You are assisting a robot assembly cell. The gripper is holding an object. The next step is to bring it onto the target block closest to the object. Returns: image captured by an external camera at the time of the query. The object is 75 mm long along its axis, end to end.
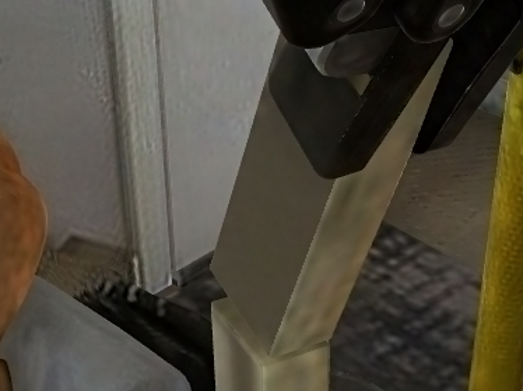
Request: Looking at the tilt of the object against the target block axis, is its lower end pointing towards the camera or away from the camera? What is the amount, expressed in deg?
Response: away, 12.9°

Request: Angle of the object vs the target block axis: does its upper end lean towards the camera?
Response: yes

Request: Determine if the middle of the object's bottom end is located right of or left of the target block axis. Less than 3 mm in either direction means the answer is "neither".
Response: neither

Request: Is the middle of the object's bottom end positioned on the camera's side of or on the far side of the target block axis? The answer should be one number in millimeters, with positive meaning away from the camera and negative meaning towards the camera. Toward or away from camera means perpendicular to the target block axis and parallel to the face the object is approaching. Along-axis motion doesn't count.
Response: 0.1

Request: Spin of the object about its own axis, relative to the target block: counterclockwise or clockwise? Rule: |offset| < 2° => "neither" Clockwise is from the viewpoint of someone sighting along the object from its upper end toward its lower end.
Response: counterclockwise

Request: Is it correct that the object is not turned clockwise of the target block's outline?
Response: Yes
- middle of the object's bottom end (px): [269, 303]
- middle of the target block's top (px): [268, 322]
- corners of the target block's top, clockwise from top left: [208, 300], [273, 280], [331, 344], [263, 367]
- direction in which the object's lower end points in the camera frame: [-0.25, 0.64, 0.72]
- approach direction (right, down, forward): [0.01, 0.81, 0.59]
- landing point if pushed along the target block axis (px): [269, 321]
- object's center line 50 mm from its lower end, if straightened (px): [264, 76]
